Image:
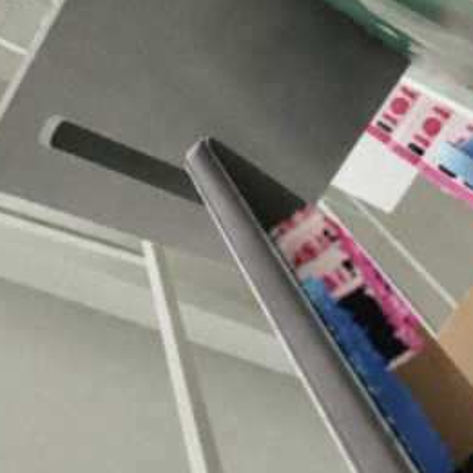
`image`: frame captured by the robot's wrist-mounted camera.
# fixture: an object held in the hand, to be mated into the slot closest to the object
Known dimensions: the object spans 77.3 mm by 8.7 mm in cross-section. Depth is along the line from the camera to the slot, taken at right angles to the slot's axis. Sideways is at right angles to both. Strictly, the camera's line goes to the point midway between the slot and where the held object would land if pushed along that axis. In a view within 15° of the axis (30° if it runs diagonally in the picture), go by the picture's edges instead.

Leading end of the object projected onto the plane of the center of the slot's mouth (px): (241, 149)
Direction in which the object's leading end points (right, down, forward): [-0.43, -0.50, 0.75]
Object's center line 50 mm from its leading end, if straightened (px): (351, 306)
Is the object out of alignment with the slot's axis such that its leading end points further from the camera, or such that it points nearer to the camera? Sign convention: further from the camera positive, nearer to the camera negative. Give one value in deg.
-12
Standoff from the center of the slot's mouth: 30.8 mm
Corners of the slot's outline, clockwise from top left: (61, 118), (262, 202), (249, 223), (46, 145)
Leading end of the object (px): (271, 193)
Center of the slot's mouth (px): (165, 176)
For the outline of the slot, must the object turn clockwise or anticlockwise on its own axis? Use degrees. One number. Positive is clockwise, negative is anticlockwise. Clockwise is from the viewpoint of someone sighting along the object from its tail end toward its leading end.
-11
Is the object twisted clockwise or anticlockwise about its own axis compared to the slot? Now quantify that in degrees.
Clockwise, 11°
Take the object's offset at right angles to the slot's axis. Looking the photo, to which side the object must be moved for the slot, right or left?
Left
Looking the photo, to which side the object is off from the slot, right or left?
Right
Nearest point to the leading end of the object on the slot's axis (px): (183, 226)
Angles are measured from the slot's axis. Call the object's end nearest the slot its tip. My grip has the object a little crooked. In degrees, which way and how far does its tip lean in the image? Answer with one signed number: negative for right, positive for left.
2°
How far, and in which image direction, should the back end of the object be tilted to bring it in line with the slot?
2° to the left
